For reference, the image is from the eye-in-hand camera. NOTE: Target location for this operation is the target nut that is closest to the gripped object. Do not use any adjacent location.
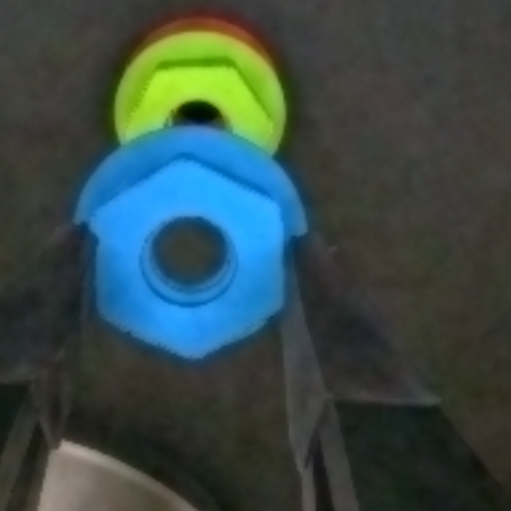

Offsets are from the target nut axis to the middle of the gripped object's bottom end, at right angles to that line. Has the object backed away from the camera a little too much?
Yes
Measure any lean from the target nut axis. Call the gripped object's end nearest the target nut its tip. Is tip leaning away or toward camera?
away
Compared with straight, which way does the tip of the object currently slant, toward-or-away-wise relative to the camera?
Away from the camera
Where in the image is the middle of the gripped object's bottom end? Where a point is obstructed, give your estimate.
[189, 239]
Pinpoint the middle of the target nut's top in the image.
[197, 133]
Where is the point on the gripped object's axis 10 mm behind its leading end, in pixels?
[188, 256]
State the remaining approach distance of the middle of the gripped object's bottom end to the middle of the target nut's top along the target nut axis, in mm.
34.6 mm
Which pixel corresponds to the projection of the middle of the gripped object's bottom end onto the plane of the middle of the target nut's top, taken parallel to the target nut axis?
[197, 163]
